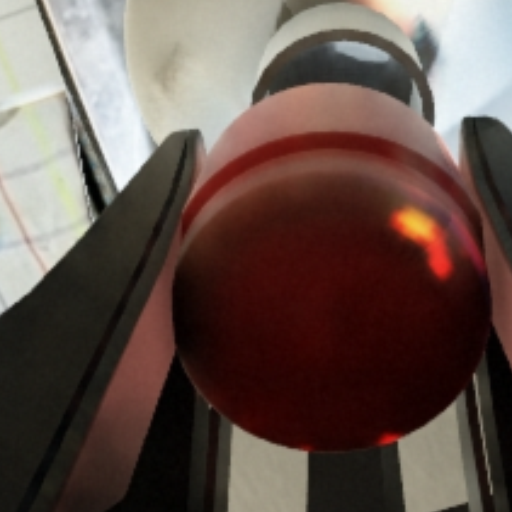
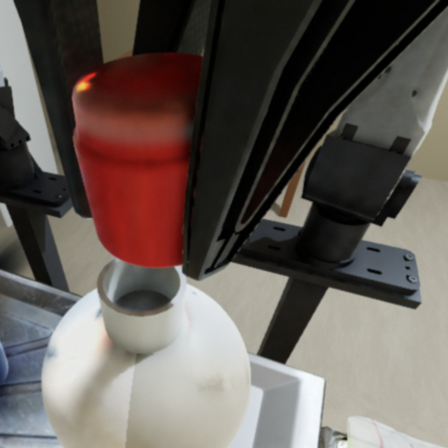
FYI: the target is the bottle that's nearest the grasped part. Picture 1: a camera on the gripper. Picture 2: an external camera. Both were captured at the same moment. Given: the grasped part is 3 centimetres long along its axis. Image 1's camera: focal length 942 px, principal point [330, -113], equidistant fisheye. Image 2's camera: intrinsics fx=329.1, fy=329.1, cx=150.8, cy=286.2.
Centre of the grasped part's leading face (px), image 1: [330, 207]
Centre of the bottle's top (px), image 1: [342, 119]
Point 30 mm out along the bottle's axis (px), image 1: [349, 220]
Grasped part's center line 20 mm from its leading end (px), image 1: [331, 281]
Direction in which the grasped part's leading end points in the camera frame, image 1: [-0.01, 0.01, 1.00]
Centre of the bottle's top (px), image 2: [141, 280]
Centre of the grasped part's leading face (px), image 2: [160, 225]
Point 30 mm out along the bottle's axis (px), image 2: [135, 167]
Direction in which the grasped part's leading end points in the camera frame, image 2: [0.07, 0.63, 0.77]
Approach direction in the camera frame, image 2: [0.02, 0.68, 0.74]
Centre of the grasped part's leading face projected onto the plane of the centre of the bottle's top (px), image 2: [160, 272]
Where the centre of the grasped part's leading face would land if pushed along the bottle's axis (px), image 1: [329, 159]
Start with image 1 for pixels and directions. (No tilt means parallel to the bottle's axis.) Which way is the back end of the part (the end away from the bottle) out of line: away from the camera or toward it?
Toward it
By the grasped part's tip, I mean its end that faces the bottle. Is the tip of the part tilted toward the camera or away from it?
away
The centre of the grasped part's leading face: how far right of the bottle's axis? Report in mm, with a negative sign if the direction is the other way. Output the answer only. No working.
-2
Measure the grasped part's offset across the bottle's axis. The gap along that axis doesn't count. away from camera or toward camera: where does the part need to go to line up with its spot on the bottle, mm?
toward camera, 5 mm
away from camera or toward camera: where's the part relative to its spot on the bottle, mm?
away from camera, 5 mm
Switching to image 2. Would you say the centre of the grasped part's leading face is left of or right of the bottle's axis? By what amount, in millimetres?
5 mm right
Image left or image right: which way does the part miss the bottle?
Image right
